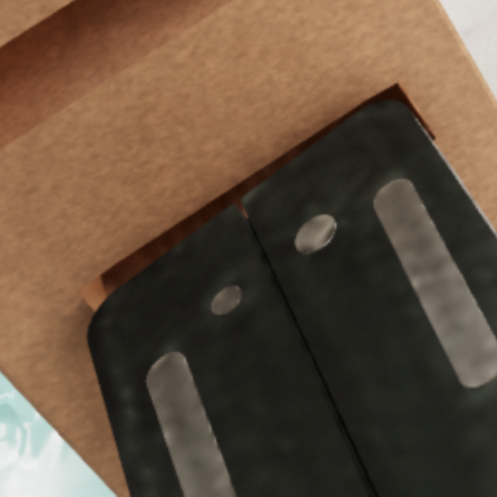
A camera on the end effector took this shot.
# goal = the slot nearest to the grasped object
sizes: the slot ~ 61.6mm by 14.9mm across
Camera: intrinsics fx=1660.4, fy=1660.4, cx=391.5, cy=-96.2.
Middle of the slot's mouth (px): (260, 212)
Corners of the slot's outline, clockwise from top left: (76, 289), (399, 78), (436, 138), (123, 344)

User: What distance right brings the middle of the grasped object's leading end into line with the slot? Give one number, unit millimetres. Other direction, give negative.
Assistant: 1.1
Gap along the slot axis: 6.0 mm
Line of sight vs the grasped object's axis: 37 degrees

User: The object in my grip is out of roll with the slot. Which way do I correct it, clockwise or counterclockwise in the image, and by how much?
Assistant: Clockwise, by 4°.

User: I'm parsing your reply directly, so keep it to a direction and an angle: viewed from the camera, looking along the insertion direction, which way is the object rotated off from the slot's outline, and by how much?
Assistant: counterclockwise 4°
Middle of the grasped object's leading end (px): (259, 226)

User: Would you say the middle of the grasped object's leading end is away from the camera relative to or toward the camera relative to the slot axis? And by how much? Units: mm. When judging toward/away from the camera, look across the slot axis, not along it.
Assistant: Toward, 2.4 mm
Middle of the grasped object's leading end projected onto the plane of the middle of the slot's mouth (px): (249, 205)

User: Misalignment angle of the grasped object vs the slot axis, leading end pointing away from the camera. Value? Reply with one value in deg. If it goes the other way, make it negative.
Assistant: 2

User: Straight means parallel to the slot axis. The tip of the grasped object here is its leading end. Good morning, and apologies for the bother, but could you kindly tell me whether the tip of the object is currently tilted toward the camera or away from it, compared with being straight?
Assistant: Away
